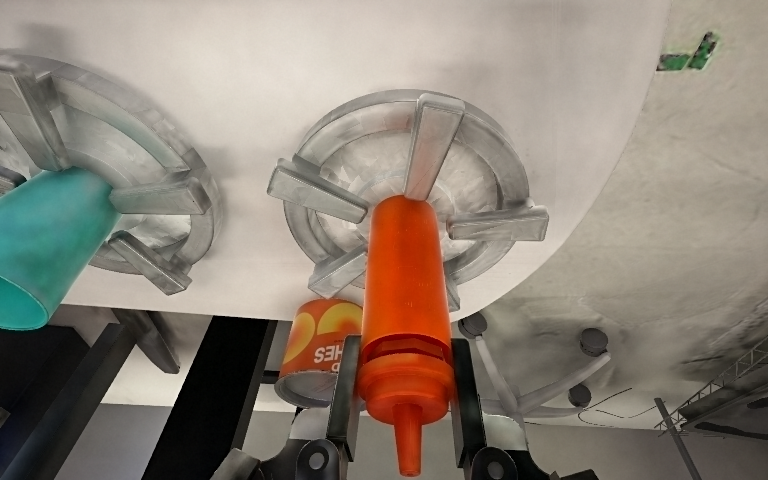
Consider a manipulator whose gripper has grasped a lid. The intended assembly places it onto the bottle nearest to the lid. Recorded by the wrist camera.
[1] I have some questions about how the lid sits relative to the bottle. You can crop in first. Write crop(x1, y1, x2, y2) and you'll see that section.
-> crop(300, 250, 530, 480)
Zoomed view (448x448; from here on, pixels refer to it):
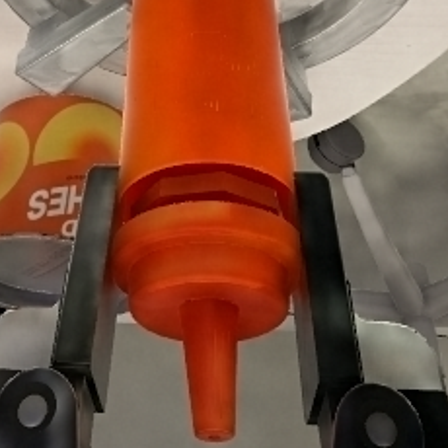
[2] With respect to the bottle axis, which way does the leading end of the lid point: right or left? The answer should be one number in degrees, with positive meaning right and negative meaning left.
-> 0
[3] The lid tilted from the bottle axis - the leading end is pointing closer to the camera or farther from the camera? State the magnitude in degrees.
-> 1 deg closer
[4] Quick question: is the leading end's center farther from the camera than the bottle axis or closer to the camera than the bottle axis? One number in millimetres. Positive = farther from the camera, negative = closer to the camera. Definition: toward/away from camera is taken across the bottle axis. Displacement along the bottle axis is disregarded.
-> 0
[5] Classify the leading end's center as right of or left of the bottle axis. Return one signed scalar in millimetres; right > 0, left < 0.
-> 0
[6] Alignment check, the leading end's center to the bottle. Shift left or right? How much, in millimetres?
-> 0 mm
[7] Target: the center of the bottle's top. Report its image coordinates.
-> (207, 230)
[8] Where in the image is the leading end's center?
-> (207, 247)
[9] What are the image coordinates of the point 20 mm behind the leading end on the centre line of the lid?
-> (207, 364)
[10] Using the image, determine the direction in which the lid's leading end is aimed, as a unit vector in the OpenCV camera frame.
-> [0.04, -0.69, 0.72]
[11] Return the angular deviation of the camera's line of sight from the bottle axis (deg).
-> 63
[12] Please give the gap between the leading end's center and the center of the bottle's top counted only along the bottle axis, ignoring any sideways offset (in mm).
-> 3
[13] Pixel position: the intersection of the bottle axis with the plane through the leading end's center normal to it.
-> (208, 246)
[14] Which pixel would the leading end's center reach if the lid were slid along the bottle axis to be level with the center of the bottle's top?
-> (207, 231)
